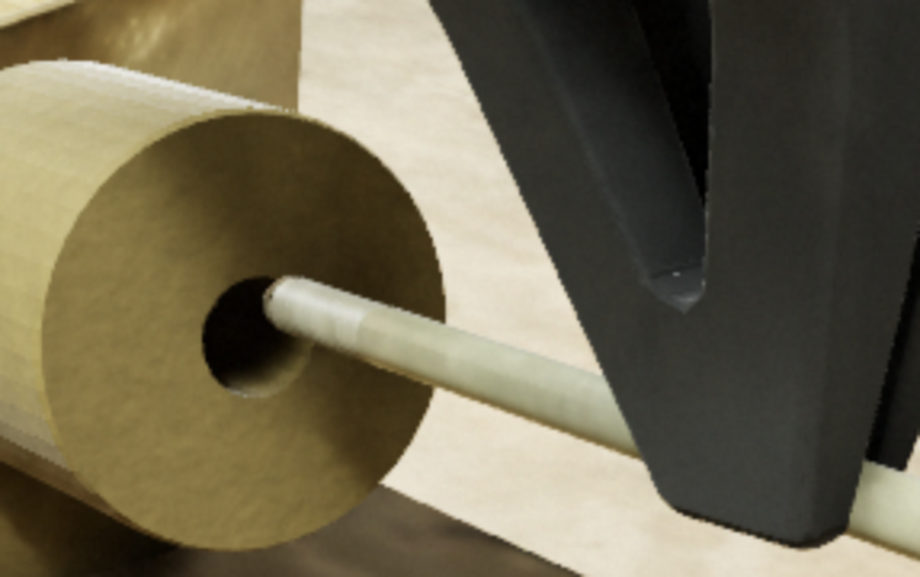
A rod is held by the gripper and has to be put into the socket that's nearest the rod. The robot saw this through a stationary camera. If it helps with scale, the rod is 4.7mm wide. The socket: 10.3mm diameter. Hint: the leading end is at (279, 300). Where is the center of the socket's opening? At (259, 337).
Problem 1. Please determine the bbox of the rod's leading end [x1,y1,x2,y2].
[255, 274, 304, 326]
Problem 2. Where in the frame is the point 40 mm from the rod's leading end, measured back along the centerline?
(566, 398)
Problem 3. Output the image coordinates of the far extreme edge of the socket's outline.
(310, 355)
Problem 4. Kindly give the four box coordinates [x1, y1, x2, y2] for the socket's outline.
[202, 276, 314, 397]
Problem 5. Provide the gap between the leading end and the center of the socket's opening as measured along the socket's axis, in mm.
4 mm
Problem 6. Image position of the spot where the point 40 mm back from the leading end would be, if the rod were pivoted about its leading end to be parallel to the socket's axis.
(586, 408)
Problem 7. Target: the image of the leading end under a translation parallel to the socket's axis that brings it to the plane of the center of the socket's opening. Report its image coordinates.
(254, 291)
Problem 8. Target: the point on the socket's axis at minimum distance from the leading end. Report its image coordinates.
(284, 347)
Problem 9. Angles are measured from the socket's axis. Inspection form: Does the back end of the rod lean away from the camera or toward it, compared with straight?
The back end leans 3° toward the camera.
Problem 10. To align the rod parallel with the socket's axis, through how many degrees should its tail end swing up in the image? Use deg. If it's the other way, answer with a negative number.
0
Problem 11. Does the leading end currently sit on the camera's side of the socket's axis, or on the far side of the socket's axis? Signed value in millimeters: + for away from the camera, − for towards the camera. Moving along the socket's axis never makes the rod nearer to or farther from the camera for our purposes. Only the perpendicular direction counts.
-2
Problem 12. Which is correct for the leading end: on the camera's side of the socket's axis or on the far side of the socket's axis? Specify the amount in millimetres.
camera's side, 2 mm
